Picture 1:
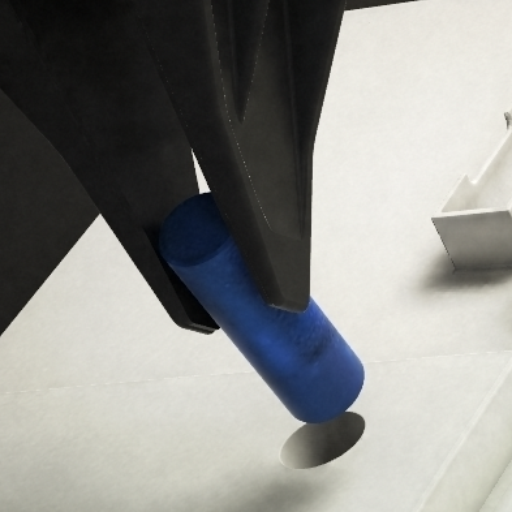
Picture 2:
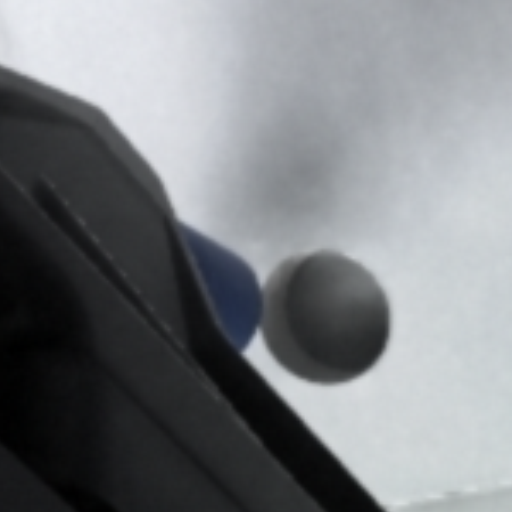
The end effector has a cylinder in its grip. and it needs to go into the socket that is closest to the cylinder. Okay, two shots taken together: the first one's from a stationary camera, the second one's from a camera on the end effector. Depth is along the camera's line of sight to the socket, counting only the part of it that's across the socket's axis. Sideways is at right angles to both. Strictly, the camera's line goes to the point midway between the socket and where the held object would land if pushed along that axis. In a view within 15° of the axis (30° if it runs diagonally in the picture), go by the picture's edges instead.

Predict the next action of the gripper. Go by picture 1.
Tilt the cylinder's tail end 9° right and 18° away from the camera, pivoting on its leading end. Shift the cylinder 4.7 mm left and 10.3 mm away from the camera. Then guide it straight in.
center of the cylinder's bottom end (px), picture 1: (326, 387)
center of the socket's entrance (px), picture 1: (322, 439)
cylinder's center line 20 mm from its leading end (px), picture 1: (275, 324)
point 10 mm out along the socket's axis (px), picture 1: (300, 395)
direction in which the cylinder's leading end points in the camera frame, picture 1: [0.44, 0.57, 0.70]
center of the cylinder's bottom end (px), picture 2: (202, 309)
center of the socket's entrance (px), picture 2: (322, 316)
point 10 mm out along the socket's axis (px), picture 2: (304, 325)
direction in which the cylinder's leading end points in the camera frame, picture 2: [0.52, 0.32, 0.79]
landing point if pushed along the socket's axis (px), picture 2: (236, 298)
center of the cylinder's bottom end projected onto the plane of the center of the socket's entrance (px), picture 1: (357, 453)

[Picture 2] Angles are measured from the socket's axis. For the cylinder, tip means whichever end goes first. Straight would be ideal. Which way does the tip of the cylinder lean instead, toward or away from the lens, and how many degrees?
Toward the lens, 2°
